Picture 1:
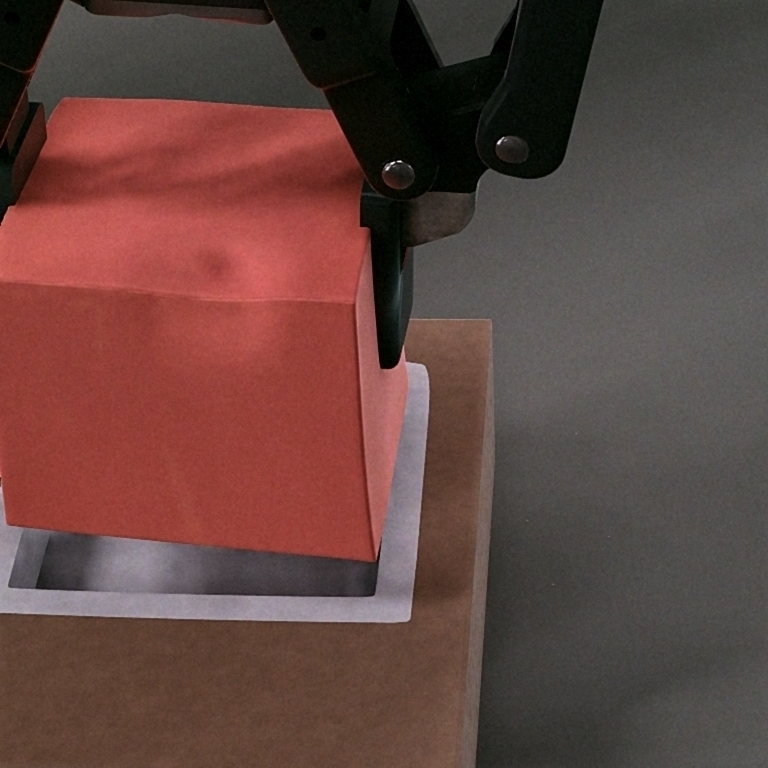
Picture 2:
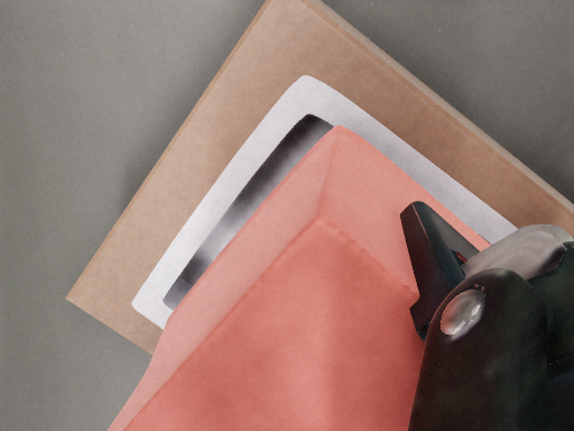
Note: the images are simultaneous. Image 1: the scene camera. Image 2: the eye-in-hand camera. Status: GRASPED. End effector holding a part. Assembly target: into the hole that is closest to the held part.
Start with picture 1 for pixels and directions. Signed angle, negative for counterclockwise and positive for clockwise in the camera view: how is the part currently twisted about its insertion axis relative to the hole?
3°

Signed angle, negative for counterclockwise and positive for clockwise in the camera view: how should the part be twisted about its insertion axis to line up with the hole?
-3°

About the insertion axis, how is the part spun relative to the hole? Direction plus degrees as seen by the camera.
CW 3°

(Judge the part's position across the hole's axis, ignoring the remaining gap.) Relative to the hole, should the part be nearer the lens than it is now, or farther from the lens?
Farther

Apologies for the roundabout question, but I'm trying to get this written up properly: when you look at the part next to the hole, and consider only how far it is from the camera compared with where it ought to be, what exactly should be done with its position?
Move it farther from the camera

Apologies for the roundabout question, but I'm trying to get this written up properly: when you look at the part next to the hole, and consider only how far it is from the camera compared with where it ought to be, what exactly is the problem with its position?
It's too close to the camera

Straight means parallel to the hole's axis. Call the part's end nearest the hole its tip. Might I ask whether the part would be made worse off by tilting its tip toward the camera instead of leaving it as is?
Yes

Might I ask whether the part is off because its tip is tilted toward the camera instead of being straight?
Yes

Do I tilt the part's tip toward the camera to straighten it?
No.

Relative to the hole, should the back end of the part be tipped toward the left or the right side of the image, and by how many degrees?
Toward the left side, 4 degrees

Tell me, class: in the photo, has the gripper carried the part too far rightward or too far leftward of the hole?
It has carried it too far rightward.

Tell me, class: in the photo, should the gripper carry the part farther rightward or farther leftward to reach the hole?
It should carry it farther leftward.

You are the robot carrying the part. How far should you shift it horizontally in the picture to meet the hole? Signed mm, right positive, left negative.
-2.3 mm
